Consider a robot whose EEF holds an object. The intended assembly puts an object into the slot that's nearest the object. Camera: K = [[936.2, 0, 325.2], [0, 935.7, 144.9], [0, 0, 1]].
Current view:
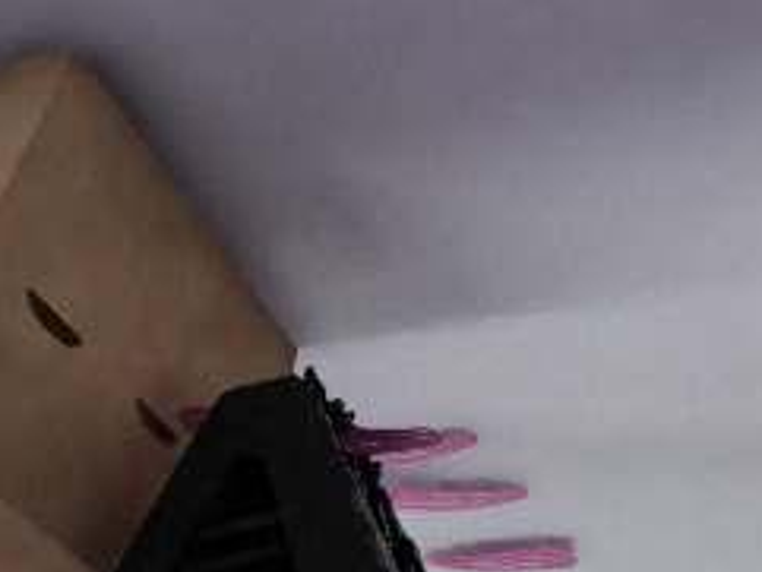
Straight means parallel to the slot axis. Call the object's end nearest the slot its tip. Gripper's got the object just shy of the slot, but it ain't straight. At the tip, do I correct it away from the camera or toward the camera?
Toward
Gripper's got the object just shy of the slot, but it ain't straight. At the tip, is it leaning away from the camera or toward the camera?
Away
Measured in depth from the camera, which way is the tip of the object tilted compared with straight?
Away from the camera
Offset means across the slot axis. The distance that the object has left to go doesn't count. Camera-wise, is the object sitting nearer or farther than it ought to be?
farther
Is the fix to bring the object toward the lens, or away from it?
Toward the lens, 1.9 mm.
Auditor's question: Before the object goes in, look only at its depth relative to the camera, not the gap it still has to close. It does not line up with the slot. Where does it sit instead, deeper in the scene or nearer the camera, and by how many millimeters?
Deeper in the scene, 1.9 mm
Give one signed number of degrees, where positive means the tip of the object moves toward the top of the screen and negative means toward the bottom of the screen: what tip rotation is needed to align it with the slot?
-7
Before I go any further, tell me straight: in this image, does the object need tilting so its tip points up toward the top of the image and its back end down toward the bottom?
No
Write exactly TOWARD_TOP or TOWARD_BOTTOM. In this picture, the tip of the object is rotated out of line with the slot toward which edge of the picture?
TOWARD_TOP
